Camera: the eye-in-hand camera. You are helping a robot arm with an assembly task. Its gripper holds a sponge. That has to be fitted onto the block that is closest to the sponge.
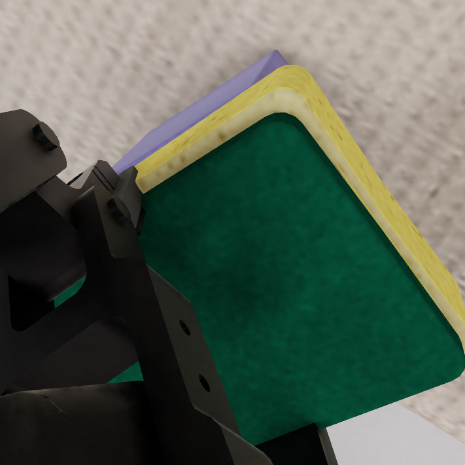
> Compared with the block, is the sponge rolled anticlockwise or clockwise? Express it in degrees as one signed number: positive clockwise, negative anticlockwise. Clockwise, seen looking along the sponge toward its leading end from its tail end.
-0.6

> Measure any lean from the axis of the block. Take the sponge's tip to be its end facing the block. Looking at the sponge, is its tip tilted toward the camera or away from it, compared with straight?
toward

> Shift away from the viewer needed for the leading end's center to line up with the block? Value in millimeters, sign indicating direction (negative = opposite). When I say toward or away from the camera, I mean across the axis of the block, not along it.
+4.4

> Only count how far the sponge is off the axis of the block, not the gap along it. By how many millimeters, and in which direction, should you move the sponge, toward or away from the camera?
4.4 mm away from the camera
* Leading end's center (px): (214, 270)
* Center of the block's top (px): (229, 227)
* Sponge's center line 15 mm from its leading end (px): (203, 303)
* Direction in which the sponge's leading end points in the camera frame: [0.22, -0.37, 0.90]
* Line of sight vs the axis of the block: 26.3 degrees
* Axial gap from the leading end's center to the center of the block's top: 36.9 mm
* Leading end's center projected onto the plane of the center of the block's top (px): (235, 216)
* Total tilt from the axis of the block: 4.5 degrees
